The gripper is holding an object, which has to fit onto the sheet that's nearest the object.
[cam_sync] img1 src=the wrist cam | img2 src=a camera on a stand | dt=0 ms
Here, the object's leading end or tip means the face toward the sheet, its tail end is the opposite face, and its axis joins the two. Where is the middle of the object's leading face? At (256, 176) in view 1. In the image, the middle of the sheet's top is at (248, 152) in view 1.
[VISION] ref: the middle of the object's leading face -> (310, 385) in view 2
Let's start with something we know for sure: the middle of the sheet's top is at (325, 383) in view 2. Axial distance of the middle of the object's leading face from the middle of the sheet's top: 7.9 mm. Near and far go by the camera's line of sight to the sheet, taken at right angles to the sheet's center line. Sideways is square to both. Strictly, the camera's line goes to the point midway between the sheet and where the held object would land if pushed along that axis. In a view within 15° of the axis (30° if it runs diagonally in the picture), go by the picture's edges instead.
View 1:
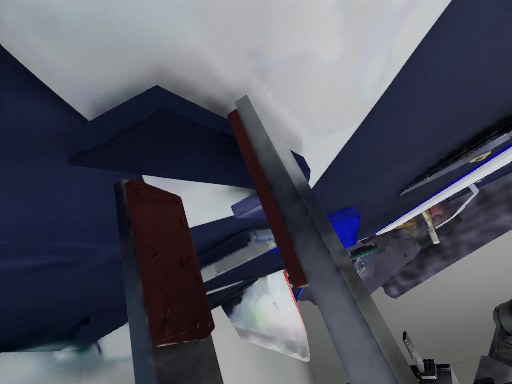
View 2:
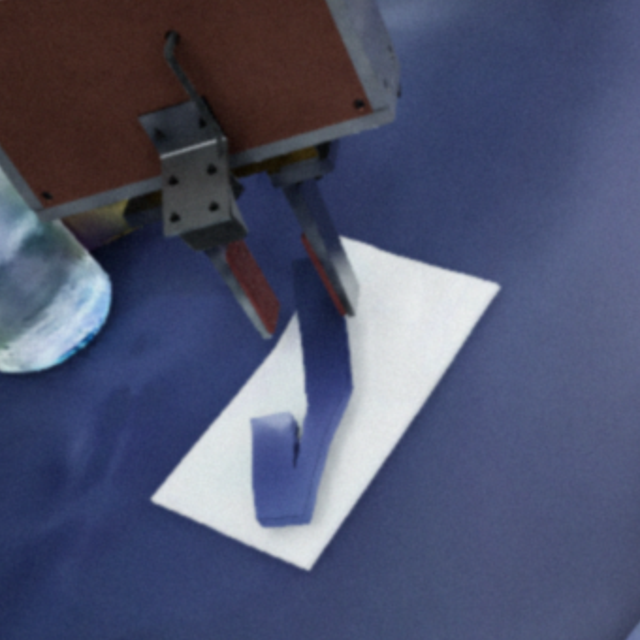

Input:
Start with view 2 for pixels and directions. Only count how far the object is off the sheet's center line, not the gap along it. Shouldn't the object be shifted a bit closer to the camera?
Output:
No
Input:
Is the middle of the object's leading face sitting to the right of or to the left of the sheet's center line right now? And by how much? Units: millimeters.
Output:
left, 5.9 mm
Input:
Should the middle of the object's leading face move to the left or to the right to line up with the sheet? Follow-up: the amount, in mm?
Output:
right, 5.9 mm
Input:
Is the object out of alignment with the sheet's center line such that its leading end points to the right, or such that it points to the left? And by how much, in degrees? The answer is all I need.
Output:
left, 1°
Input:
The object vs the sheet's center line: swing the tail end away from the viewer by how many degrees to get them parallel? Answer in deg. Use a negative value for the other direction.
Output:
3
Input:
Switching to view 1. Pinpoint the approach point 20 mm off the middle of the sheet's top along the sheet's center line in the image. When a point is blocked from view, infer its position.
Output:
(265, 197)
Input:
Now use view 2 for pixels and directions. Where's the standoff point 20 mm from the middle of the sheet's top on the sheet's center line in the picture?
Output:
(304, 352)
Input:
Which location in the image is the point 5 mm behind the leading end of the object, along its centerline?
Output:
(305, 378)
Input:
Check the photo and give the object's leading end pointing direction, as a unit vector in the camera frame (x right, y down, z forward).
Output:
[0.28, 0.53, 0.80]
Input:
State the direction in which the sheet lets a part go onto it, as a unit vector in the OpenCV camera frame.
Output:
[0.32, 0.55, 0.77]
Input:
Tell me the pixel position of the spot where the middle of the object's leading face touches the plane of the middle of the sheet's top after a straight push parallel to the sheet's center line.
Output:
(318, 397)
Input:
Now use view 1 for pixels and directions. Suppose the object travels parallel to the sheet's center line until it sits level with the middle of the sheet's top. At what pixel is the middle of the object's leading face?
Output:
(250, 160)
